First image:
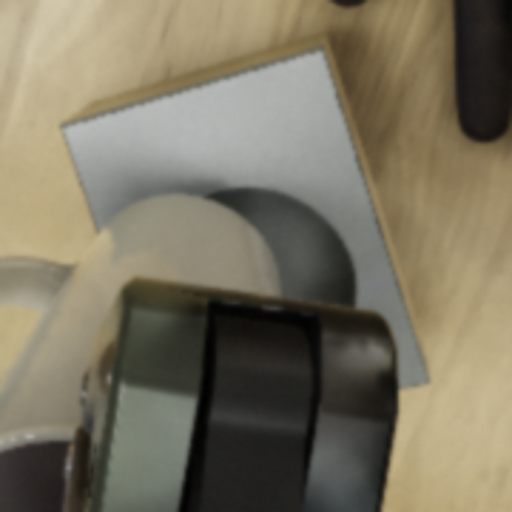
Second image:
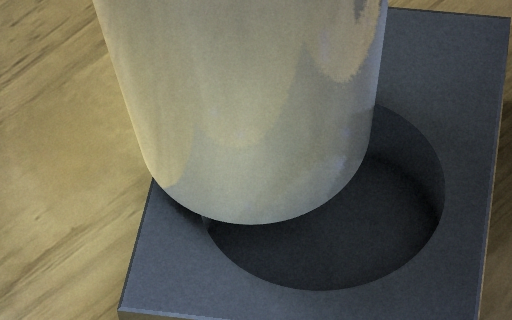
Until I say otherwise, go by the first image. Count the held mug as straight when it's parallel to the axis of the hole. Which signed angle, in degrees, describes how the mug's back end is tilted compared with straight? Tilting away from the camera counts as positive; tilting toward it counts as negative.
+4°
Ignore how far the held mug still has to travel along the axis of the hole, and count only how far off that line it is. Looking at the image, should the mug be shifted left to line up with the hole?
No
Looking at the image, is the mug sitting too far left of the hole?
Yes
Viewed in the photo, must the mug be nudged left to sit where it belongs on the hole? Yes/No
No
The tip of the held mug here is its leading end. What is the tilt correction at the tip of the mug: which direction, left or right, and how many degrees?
Right, 4°
